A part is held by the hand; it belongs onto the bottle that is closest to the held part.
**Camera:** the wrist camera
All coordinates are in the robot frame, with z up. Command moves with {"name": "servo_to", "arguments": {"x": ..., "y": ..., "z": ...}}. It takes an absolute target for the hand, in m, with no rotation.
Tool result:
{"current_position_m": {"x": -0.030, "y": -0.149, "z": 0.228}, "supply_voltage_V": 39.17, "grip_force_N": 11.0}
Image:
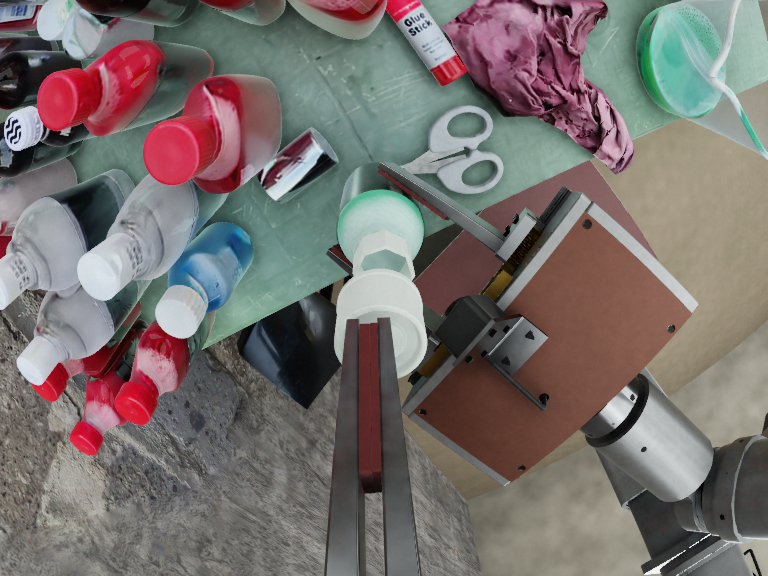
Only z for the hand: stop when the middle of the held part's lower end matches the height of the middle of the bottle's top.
{"name": "servo_to", "arguments": {"x": -0.030, "y": -0.149, "z": 0.207}}
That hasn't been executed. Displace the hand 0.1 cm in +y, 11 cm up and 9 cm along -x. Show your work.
Now at {"x": -0.030, "y": -0.149, "z": 0.228}
Move by {"x": -0.090, "y": 0.001, "z": 0.110}
x: -0.030 - 0.090 = -0.120
y: -0.149 + 0.001 = -0.148
z: 0.228 + 0.110 = 0.338
Answer: {"name": "servo_to", "arguments": {"x": -0.120, "y": -0.148, "z": 0.338}}
